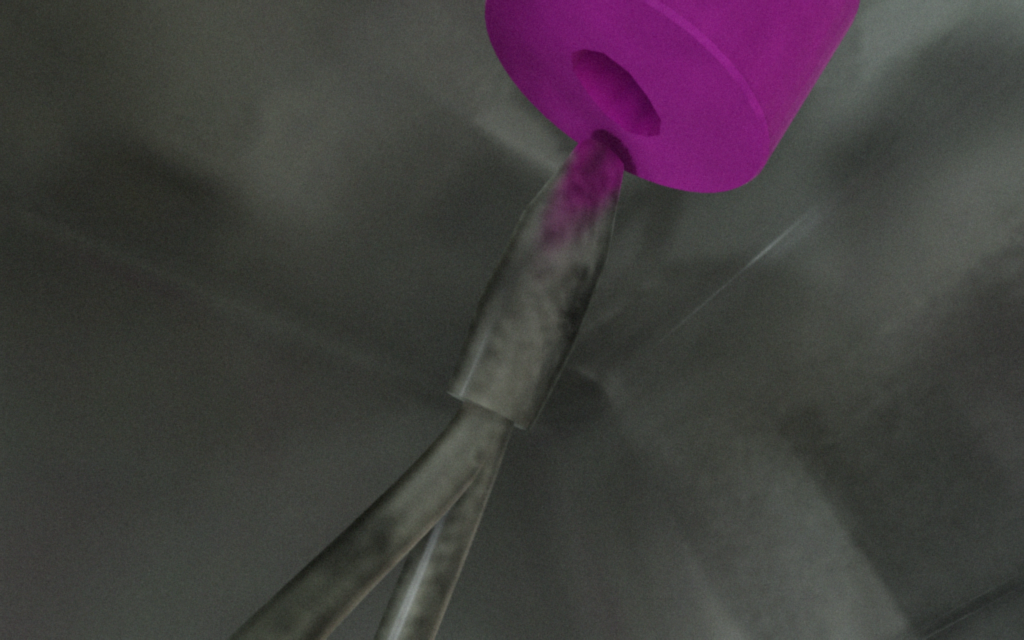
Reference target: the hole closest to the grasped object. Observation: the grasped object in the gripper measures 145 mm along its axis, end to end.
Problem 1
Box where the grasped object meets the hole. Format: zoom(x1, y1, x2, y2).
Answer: zoom(190, 0, 800, 610)
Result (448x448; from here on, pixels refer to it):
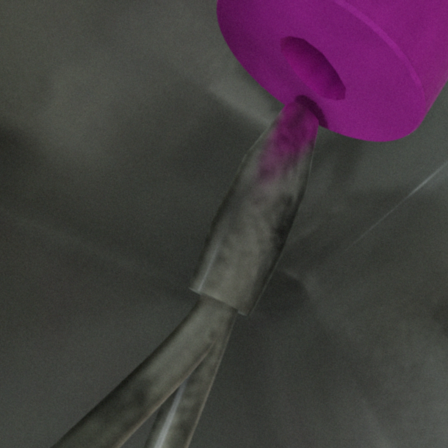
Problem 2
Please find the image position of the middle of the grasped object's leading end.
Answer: (303, 113)
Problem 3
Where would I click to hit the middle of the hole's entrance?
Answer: (313, 69)
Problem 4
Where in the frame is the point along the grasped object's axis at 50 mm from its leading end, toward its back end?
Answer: (178, 397)
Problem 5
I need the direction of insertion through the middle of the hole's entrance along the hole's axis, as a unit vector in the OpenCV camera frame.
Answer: [0.54, -0.83, 0.15]
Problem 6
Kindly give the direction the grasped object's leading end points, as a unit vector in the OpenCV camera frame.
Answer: [0.40, -0.90, 0.19]
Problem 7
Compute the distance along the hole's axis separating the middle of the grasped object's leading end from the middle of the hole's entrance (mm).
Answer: 2.9 mm
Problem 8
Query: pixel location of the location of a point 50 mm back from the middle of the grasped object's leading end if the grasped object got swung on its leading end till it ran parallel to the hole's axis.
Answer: (133, 370)
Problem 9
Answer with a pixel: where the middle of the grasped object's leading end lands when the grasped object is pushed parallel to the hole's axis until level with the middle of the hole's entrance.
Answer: (312, 100)
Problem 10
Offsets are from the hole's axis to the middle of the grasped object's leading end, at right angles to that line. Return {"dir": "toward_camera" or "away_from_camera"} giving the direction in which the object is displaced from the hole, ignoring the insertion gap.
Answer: {"dir": "away_from_camera"}
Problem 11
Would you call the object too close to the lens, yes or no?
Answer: No
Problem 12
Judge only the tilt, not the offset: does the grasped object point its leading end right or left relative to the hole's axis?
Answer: left
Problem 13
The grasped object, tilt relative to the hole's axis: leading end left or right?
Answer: left
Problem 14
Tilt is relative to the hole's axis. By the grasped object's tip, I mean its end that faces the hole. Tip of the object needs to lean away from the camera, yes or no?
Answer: No
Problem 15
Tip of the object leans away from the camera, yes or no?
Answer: Yes
